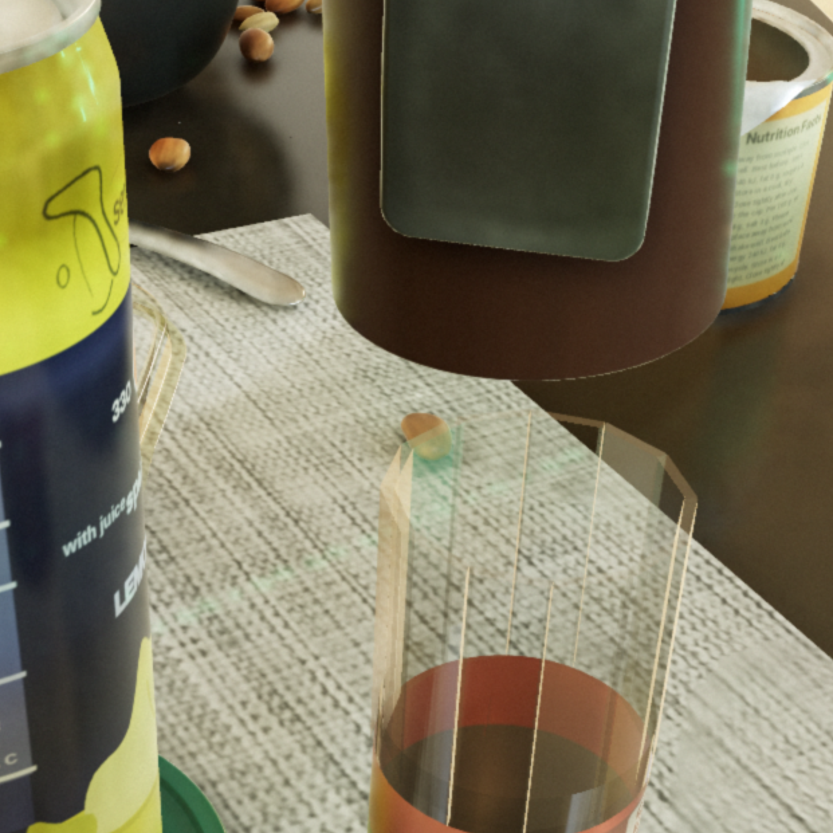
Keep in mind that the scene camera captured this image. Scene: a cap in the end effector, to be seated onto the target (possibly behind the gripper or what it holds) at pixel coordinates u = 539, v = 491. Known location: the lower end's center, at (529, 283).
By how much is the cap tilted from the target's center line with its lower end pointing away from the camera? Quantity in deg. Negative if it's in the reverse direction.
0.8
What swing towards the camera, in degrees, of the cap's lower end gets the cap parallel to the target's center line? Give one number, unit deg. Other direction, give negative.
0.8
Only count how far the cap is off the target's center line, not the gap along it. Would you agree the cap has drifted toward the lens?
No
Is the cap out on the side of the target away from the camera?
Yes
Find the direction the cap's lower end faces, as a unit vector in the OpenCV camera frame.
[-0.01, 0.80, 0.60]
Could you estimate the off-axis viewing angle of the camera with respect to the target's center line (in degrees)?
56.3
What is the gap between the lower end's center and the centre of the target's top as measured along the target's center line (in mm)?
22
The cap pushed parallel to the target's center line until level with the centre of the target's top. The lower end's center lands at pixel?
(512, 466)
